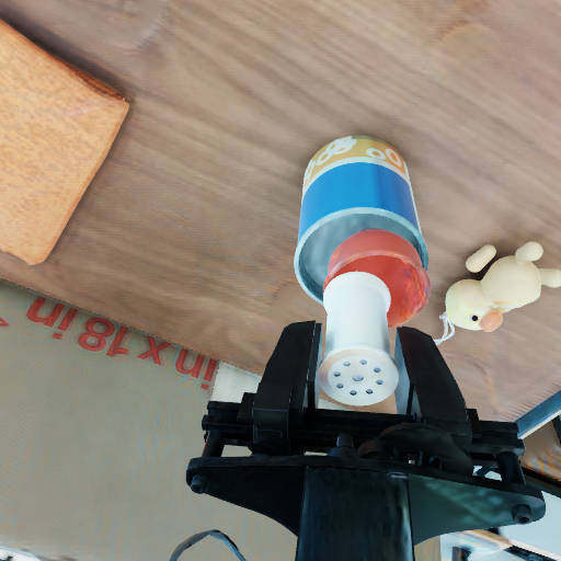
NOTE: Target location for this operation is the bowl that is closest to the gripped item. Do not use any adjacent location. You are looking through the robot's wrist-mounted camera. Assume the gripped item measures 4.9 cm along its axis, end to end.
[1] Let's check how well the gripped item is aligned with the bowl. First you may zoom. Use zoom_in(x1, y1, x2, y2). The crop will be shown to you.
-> zoom_in(240, 170, 480, 410)
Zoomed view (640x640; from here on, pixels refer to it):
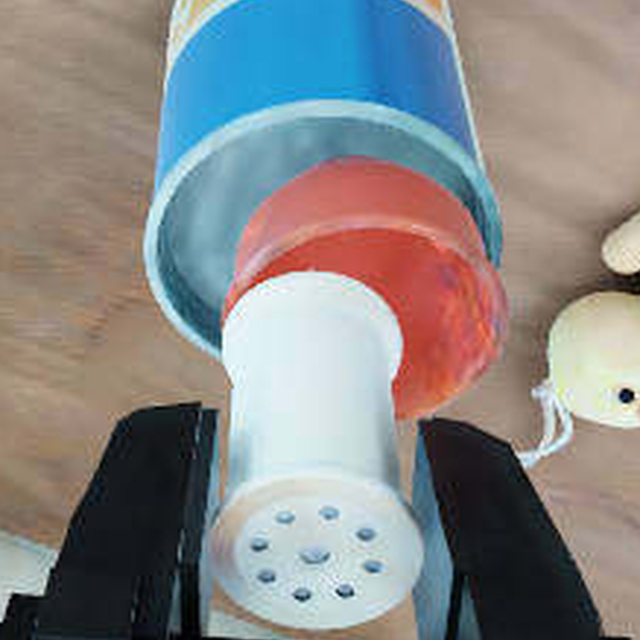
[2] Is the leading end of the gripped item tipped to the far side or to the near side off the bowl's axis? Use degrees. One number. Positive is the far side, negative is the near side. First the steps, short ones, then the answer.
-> If it were straight, the gripped item would be seen about 43° from end-on
It's seen about 36° from end-on
Its back end leans 43 - 36 = 7° to the near side, so its leading end points to the far side
So: 7
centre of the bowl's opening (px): [363, 331]
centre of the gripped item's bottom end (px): [310, 344]
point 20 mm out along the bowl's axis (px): [371, 417]
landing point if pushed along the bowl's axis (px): [310, 332]
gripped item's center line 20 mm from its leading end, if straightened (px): [315, 432]
